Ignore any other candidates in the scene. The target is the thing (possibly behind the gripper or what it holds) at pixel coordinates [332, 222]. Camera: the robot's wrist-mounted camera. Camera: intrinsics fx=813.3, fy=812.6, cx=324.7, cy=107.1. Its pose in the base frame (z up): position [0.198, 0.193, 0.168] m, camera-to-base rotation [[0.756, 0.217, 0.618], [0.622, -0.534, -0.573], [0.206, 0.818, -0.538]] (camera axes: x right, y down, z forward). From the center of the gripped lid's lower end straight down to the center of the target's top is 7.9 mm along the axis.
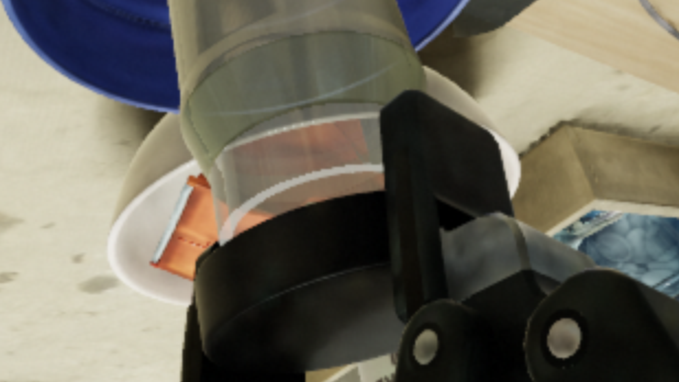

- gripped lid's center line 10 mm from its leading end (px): [354, 316]
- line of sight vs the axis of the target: 65°
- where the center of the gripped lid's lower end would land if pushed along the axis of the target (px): [331, 218]
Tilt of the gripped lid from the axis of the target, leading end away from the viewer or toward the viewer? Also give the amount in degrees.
toward, 1°
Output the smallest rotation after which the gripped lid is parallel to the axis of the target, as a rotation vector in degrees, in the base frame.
[0, -1, 0]
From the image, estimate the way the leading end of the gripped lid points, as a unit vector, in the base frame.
[-0.02, 0.01, -1.00]
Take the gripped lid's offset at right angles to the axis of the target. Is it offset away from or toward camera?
Toward
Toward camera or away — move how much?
1.8 mm away from the camera.
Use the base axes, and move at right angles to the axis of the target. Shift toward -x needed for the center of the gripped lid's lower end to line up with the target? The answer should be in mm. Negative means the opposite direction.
-1.3
